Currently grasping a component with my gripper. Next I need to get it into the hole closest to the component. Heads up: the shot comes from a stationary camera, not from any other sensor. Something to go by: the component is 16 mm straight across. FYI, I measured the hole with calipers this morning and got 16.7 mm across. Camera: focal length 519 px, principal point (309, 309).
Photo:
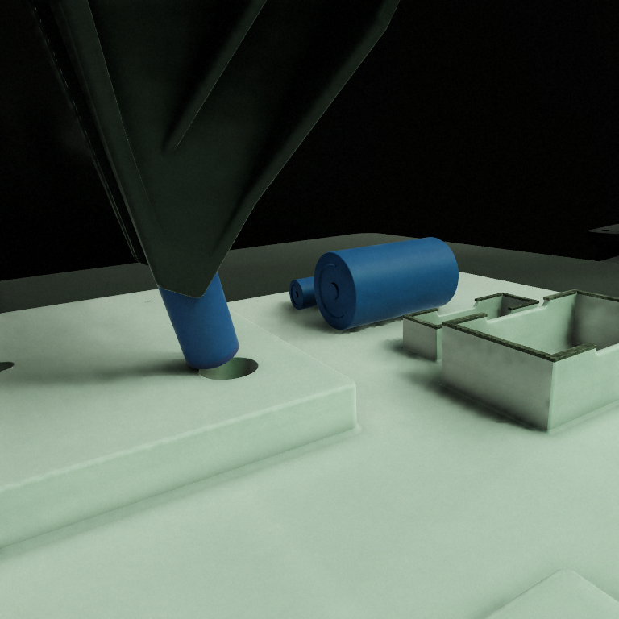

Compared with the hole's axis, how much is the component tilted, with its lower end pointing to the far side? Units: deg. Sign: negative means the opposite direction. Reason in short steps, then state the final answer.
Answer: Lower end at (212, 352)
10 mm back along its center line: (203, 324)
If it were straight, that would be at (209, 319)
The difference has a component of 2.9 px to the near side
At about 0.99 px/mm, that's 2.9 / 0.99 = 2.9 mm
Its tail end leans asin(2.9 / 10) = 17° that way, so its lower end points to the far side
So: 17
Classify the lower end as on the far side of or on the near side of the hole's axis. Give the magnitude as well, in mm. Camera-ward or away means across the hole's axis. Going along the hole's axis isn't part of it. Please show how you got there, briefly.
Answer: Lower end at (212, 352), hole at (228, 367)
Gap along the axis ≈ 4.0 mm
Pushed straight in, it lands at (214, 365)
Its miss has a component of 4.1 px to the far side
Scale that way ≈ 1.25 px/mm
Offset = 4.1 / 1.25 = 3.3 mm
So: far side, 3.3 mm
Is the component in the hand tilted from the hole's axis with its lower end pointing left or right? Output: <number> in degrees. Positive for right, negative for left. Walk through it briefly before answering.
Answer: Lower end at (212, 352)
10 mm back along its center line: (203, 324)
If it were straight, that would be at (209, 319)
The difference has a component of 6.3 px left
At about 3.6 px/mm, that's 6.3 / 3.6 = 1.8 mm
Its tail end leans asin(1.8 / 10) = 10° that way, so its lower end points right
So: 10
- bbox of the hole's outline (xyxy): [199, 357, 257, 379]
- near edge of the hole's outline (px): (230, 378)
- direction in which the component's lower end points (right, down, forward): [0.16, 0.81, 0.56]
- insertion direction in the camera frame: [0.05, 0.96, 0.27]
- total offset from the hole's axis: 5.3 mm
